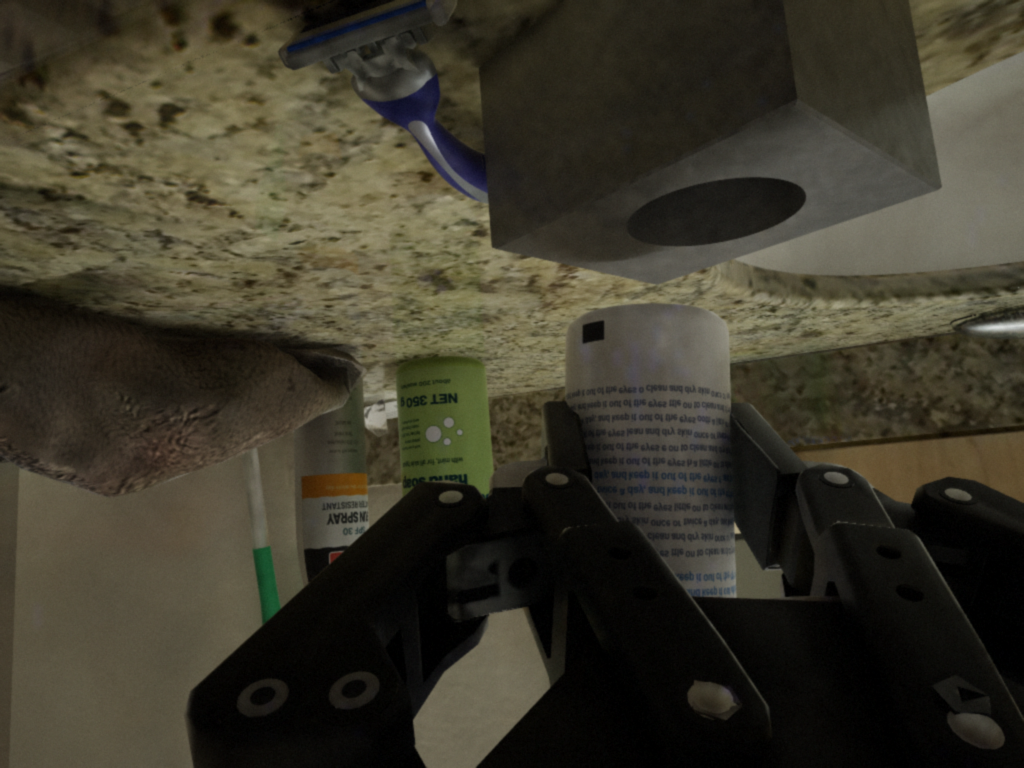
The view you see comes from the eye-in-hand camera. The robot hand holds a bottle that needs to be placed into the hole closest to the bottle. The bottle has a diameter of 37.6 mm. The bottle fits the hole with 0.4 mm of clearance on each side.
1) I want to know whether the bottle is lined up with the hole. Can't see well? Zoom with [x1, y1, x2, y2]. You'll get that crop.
[380, 80, 950, 650]
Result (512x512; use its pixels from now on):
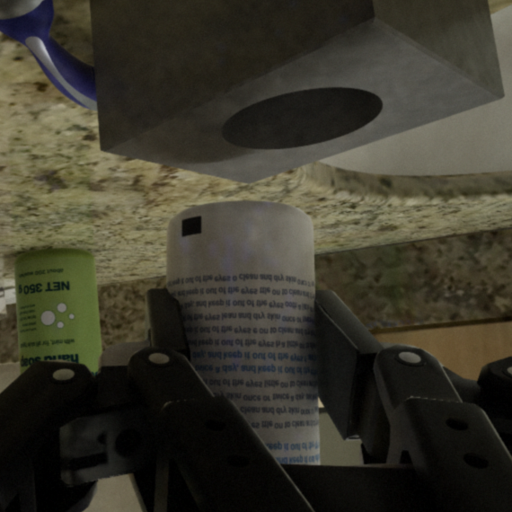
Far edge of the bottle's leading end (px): x=243, y=230
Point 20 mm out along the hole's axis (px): x=309, y=200
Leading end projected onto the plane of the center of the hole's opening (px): x=231, y=146
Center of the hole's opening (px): x=299, y=121
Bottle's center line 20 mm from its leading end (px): x=239, y=291
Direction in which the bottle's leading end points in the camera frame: [0.02, -0.99, 0.16]
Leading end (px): x=238, y=215
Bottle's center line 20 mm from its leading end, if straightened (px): x=246, y=291
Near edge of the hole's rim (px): x=300, y=90
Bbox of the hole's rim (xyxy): [221, 87, 382, 149]
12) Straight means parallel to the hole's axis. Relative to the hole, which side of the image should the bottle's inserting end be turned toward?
Left
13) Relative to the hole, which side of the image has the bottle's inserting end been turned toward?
Right
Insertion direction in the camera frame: [-0.07, -0.98, 0.16]
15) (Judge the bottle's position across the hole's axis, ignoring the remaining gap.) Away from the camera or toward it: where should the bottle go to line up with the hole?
Toward it
